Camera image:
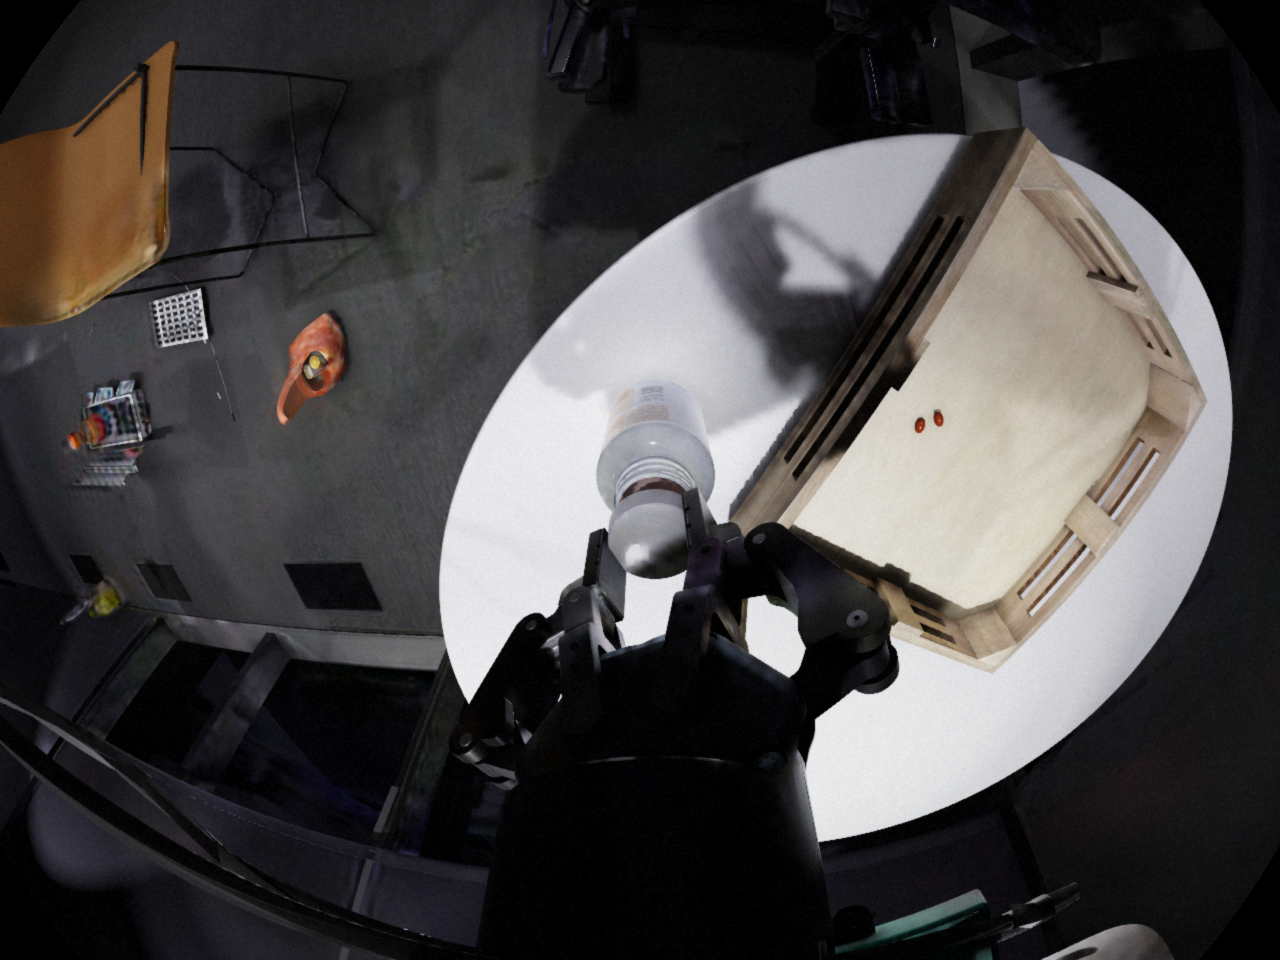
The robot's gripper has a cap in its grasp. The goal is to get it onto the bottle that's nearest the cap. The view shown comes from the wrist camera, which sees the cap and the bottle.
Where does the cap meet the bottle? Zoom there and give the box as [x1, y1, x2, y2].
[610, 430, 760, 580]
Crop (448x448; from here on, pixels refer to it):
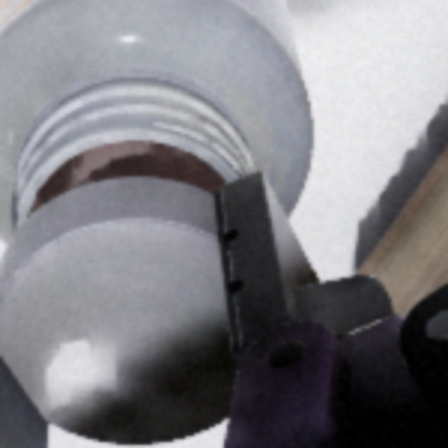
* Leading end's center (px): [135, 294]
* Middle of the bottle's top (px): [135, 236]
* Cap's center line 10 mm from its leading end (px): [136, 336]
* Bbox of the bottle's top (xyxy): [13, 129, 258, 334]
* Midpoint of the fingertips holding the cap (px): [130, 289]
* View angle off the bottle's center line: 33°
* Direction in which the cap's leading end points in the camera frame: [0.01, -0.51, 0.86]
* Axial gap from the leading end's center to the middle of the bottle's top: 3.6 mm
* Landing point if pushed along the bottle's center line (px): [135, 280]
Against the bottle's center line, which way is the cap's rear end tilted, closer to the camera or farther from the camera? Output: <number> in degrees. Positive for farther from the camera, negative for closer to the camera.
1
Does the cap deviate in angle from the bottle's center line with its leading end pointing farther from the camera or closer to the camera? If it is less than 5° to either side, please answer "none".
none
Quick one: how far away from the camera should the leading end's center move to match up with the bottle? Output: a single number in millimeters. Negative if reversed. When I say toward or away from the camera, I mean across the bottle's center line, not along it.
-7.5
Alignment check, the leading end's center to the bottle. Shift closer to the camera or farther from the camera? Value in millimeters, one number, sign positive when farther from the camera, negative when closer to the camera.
-7.5
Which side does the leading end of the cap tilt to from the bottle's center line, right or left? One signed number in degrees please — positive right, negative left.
-1
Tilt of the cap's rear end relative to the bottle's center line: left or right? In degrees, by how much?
Right, 1°
